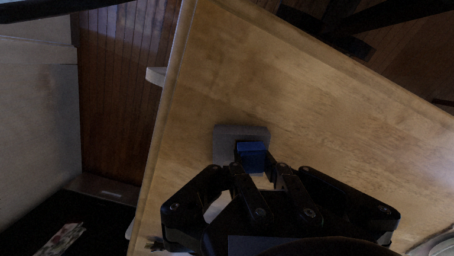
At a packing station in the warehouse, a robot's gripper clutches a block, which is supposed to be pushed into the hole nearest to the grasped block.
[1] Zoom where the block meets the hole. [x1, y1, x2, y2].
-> [190, 90, 290, 190]
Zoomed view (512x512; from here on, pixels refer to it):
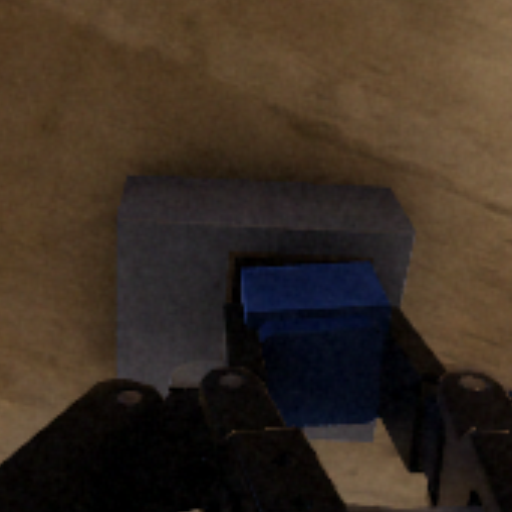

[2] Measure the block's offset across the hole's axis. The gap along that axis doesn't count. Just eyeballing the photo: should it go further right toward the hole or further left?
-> It should go further left.

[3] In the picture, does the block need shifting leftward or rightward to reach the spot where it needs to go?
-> It needs shifting leftward.

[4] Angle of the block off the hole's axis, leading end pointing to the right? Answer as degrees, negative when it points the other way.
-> -0.9

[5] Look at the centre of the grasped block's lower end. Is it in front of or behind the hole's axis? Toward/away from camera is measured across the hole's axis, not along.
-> in front

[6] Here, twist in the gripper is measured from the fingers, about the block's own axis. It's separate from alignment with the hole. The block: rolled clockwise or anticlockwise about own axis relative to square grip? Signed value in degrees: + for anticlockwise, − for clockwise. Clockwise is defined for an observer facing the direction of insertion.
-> 4.7

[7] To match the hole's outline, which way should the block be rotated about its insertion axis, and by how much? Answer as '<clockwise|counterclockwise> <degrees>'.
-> clockwise 6.4

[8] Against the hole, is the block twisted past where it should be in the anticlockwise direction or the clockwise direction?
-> anticlockwise

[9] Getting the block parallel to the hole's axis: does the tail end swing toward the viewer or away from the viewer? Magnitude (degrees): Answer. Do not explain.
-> 1.0° away

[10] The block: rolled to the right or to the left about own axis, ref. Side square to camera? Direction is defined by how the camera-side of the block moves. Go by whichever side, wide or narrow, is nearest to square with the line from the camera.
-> right
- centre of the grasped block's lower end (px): (305, 319)
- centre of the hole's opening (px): (293, 314)
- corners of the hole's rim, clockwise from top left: (234, 256), (366, 262), (348, 368), (226, 362)
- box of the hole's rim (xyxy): [226, 256, 366, 368]
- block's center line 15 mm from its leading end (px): (314, 356)
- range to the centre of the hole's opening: 18.6 cm
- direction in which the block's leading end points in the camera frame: [0.01, -0.41, 0.91]
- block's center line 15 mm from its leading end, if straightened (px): (314, 357)
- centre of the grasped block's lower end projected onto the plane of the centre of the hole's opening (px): (302, 305)
